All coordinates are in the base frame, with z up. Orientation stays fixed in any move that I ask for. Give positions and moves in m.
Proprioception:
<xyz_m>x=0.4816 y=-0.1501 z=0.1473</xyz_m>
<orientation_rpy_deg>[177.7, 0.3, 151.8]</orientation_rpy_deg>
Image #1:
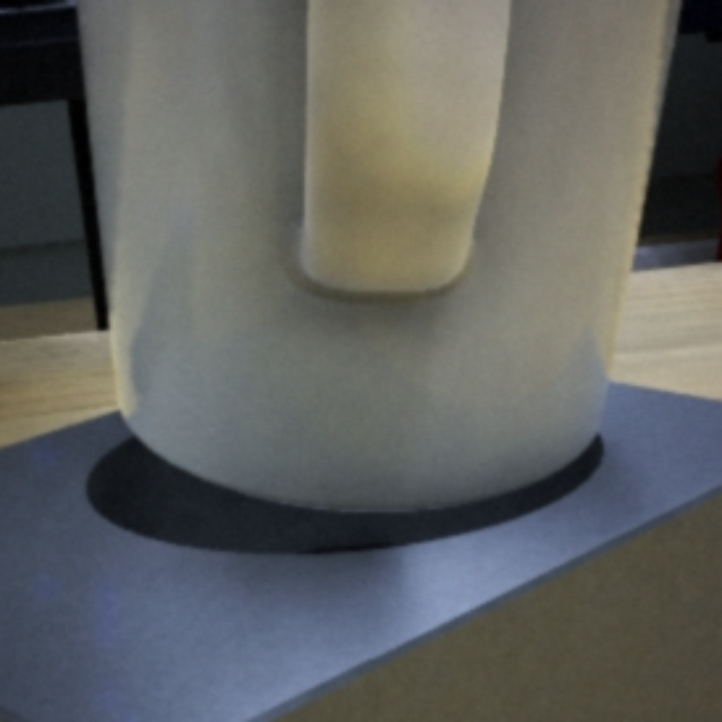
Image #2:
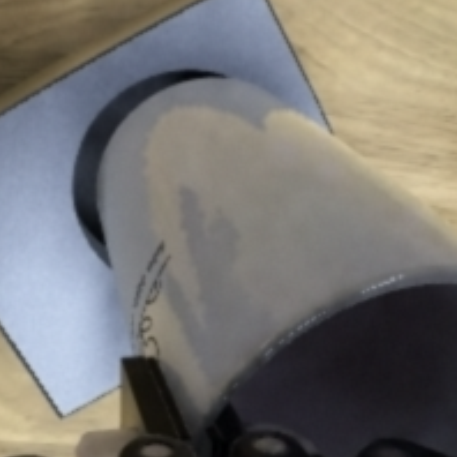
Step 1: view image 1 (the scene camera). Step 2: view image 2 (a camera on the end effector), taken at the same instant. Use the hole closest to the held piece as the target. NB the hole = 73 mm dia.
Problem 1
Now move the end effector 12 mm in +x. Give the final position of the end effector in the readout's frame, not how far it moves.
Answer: x=0.4936 y=-0.1501 z=0.1473

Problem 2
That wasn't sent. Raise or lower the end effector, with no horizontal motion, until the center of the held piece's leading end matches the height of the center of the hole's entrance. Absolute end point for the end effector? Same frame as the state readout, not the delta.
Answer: x=0.4816 y=-0.1501 z=0.1404
